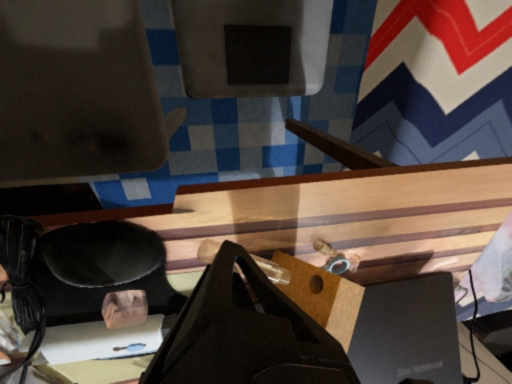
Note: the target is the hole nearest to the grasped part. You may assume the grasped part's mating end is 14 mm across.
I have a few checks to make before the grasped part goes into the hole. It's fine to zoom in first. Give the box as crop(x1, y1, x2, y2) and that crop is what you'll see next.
crop(250, 240, 350, 340)
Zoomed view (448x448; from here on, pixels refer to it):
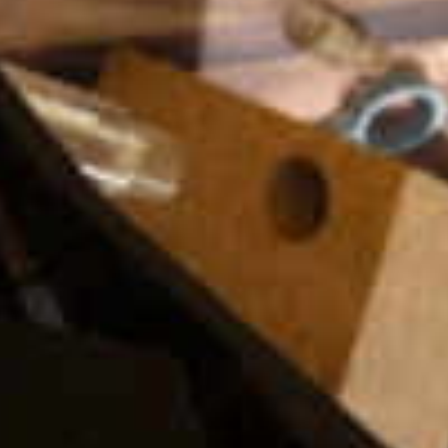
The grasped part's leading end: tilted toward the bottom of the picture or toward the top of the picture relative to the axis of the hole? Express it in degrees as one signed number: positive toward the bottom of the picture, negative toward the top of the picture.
-1.1
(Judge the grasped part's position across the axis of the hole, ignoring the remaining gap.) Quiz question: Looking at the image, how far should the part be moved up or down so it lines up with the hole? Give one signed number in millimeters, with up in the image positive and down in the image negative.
+3 mm
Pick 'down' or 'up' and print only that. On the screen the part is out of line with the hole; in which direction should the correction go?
up
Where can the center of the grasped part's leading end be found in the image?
(161, 168)
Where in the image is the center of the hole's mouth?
(295, 198)
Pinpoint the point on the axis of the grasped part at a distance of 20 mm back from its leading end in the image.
(67, 135)
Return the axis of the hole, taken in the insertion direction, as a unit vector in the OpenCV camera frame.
[0.80, 0.45, 0.41]
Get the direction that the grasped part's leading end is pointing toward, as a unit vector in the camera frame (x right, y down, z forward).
[0.79, 0.43, 0.43]
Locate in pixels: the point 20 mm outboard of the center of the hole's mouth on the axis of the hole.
(215, 166)
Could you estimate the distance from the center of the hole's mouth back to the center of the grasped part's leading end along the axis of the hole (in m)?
0.030 m
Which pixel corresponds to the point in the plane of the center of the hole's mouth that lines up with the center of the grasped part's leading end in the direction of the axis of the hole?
(284, 214)
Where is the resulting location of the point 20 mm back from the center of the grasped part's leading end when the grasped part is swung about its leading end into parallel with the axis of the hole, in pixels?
(67, 132)
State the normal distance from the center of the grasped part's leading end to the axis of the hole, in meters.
0.004 m
